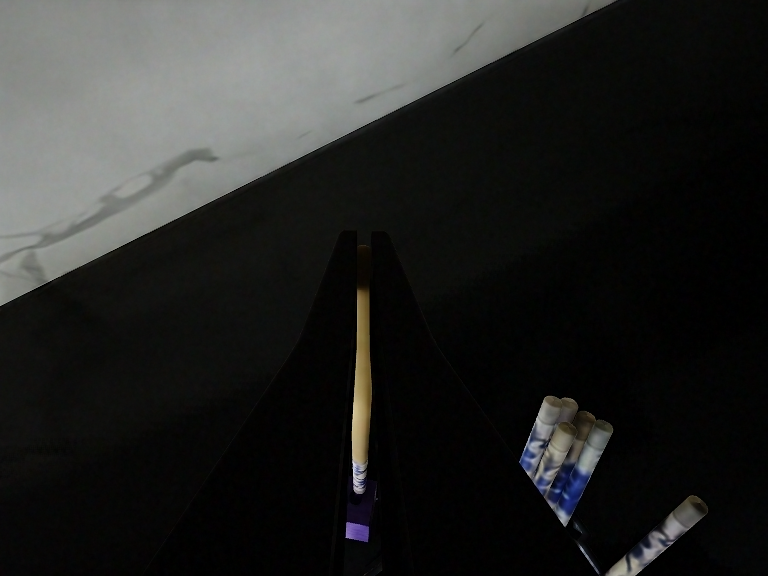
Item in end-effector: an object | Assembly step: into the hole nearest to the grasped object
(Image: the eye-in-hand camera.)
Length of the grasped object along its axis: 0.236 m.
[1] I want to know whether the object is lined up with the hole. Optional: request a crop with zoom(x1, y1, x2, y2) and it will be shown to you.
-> zoom(310, 430, 410, 530)
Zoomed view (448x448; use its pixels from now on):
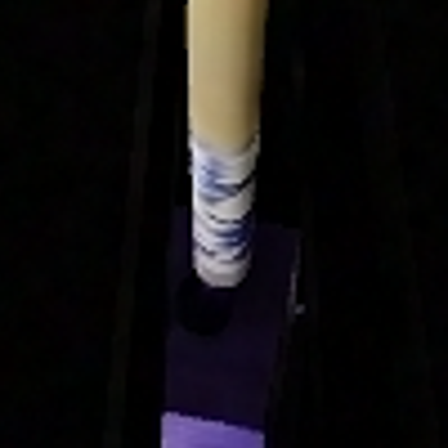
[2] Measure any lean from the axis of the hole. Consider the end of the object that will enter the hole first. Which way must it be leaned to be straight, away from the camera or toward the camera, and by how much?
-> Toward the camera, 4.9°
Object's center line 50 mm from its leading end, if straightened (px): [221, 131]
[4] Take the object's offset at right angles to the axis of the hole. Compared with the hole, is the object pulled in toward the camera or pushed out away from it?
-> Pushed out
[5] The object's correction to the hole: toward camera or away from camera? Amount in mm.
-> Toward camera, 5 mm.
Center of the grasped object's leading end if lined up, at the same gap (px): [204, 298]
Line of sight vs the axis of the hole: 14.8°
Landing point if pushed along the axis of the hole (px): [223, 264]
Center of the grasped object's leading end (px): [223, 258]
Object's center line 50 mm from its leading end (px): [224, 169]
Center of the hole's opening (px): [204, 303]
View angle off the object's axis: 10.8°
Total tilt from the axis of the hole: 4.9°
